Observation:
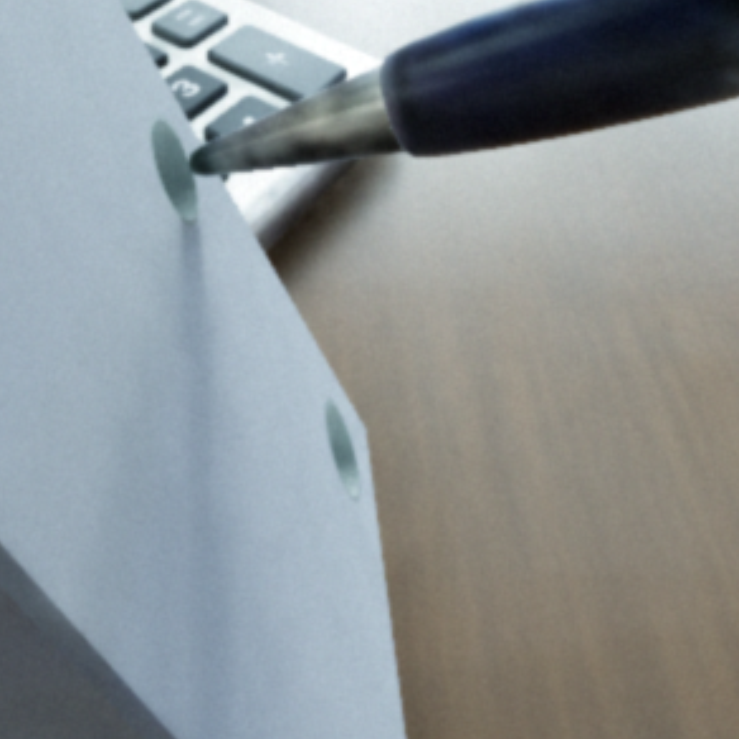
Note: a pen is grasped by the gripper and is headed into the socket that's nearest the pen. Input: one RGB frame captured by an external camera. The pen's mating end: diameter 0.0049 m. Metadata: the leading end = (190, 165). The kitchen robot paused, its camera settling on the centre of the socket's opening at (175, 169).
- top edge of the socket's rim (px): (158, 119)

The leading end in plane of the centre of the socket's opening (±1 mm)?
yes
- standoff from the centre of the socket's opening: 0 mm
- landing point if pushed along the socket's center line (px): (186, 166)

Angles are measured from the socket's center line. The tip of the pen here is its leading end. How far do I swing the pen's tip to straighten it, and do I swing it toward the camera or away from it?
8°, toward the camera

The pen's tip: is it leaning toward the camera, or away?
away

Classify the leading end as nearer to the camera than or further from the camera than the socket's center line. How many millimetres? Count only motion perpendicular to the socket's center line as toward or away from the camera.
further, 3 mm

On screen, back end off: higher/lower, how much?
Lower, 5°
